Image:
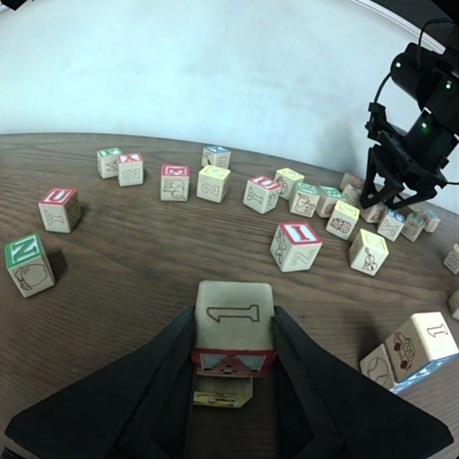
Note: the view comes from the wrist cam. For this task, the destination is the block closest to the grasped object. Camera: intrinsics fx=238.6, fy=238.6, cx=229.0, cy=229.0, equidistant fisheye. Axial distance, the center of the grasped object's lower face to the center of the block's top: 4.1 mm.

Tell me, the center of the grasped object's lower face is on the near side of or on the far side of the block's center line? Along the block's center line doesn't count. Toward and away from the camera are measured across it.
Far side
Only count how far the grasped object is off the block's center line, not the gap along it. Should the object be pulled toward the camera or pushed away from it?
pulled
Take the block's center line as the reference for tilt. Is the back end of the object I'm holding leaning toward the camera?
Yes.
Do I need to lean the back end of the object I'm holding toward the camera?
No.
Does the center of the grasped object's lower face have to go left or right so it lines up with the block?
Left
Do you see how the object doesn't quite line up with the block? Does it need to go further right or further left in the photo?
It needs to go further left.
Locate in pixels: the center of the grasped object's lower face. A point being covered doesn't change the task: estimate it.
(231,347)
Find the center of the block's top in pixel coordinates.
(221,363)
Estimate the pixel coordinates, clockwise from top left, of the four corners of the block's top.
(193,331), (251,337), (252,396), (185,390)
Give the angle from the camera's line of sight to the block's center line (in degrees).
23
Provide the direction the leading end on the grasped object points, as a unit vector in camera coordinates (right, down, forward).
[-0.04, 0.80, 0.60]
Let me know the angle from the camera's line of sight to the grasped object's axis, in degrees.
25
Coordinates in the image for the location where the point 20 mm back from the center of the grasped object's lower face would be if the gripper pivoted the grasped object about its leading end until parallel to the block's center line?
(240,326)
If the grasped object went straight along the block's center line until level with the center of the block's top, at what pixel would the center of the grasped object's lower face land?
(230,350)
